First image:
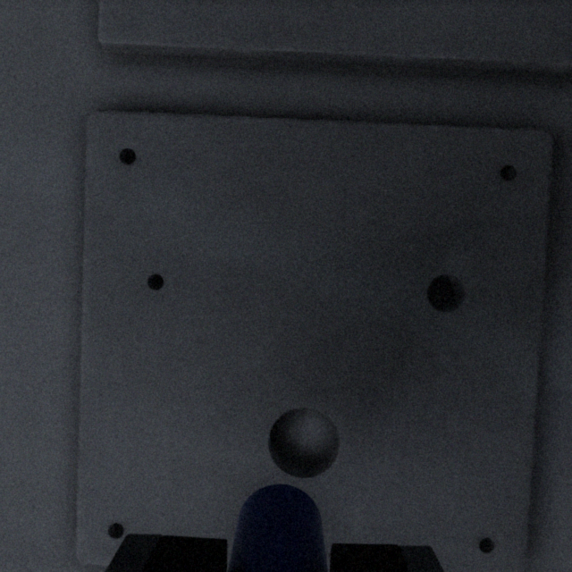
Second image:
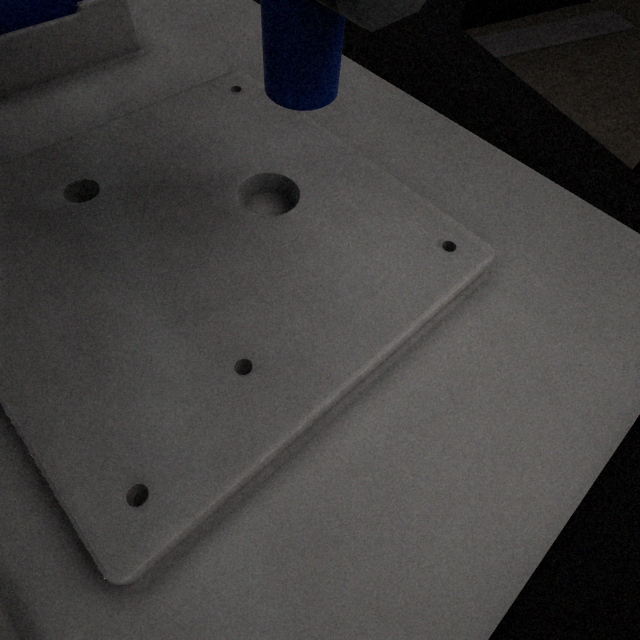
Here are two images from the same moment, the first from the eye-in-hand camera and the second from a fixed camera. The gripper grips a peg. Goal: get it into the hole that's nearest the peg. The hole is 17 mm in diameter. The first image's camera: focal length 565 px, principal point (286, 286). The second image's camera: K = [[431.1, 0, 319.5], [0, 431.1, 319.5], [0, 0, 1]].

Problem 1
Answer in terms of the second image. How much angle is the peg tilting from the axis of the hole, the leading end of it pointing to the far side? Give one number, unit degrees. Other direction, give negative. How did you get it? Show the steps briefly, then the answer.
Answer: Leading end at (301, 90)
10 mm back along its center line: (302, 41)
If it were straight, that would be at (302, 41)
The difference has a component of 0.2 px to the near side
At about 2.56 px/mm, that's 0.2 / 2.56 = 0.1 mm
Its tail end leans asin(0.1 / 10) = 1° that way, so its leading end points to the far side
Final answer: +1
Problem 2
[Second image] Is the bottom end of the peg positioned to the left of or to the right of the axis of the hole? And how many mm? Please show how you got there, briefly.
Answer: Leading end at (301, 90), hole at (268, 193)
Gap along the axis ≈ 29.3 mm
Pushed straight in, it lands at (299, 194)
Its miss has a component of 30.8 px right
Scale that way ≈ 3.64 px/mm
Offset = 30.8 / 3.64 = 8.5 mm
Final answer: Right, 8.5 mm
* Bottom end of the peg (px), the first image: (279, 524)
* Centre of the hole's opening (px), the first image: (304, 442)
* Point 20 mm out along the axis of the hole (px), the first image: (308, 474)
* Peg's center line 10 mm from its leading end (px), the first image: (278, 551)
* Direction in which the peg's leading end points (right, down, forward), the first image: [0.00, -0.05, 1.00]
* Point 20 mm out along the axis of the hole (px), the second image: (264, 127)
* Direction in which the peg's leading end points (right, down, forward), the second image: [-0.06, 0.52, 0.85]
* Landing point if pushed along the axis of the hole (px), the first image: (280, 467)
